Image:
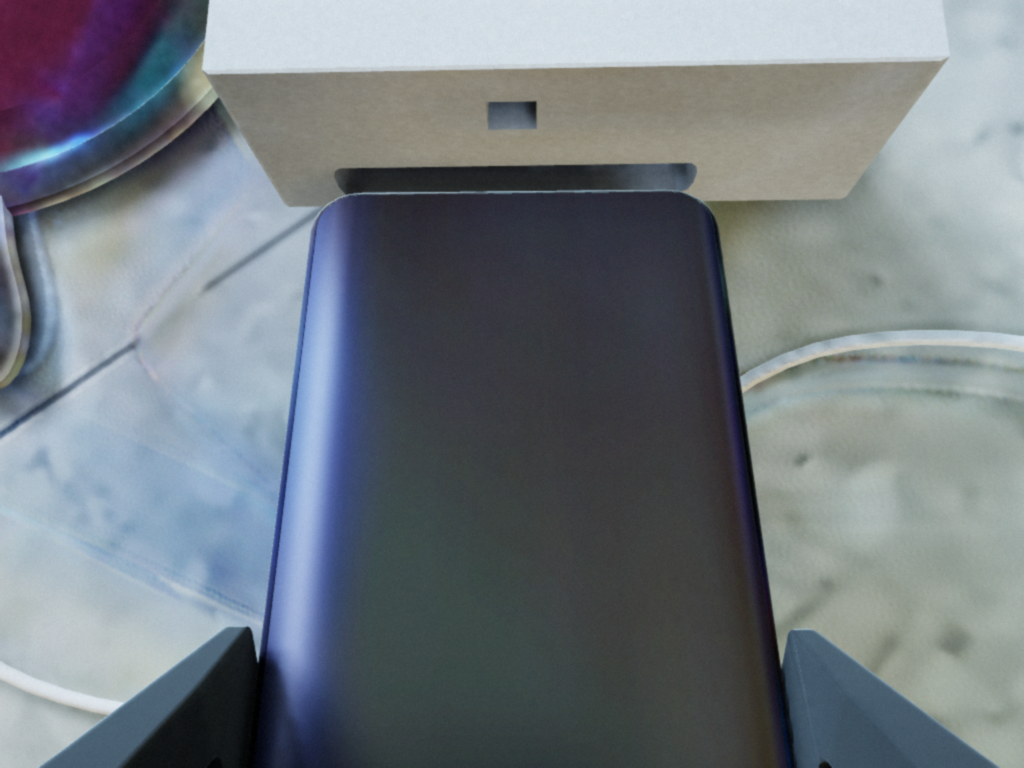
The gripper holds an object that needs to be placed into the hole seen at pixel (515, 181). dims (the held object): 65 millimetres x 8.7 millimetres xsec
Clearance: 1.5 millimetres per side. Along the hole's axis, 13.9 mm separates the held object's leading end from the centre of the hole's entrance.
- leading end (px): (514, 201)
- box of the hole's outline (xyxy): [330, 162, 700, 197]
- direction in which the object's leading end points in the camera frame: [-0.01, -0.89, 0.45]
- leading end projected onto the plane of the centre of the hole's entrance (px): (514, 126)
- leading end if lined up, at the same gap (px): (515, 248)
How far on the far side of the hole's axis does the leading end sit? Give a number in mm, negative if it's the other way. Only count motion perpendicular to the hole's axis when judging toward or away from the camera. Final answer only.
-19.1
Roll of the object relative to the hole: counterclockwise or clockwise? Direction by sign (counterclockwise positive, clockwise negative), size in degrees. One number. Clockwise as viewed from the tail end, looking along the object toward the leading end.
-1
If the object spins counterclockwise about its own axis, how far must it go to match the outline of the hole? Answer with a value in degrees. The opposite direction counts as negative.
1
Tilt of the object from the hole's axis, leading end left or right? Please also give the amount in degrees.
0 degrees
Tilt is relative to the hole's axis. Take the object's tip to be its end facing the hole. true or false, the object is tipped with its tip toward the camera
false
